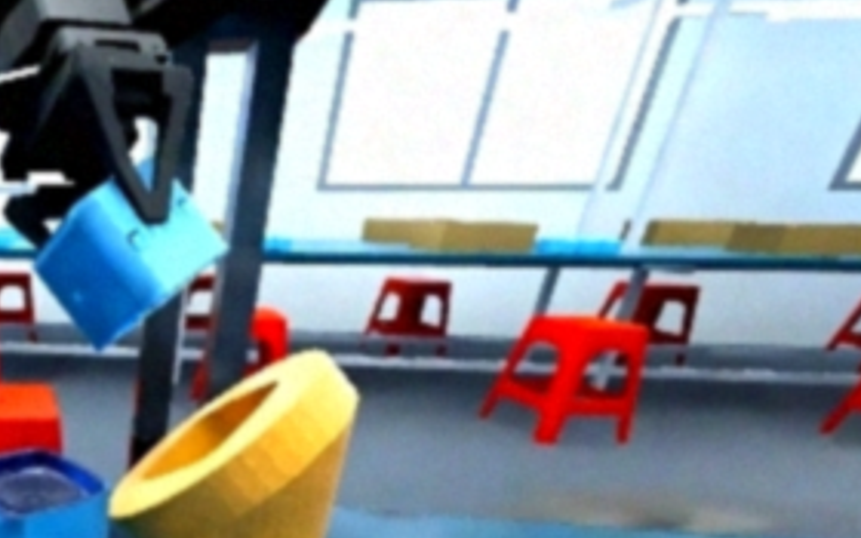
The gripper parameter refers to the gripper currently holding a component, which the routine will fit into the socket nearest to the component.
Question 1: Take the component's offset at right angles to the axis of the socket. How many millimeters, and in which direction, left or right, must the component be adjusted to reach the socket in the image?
25.9 mm, left
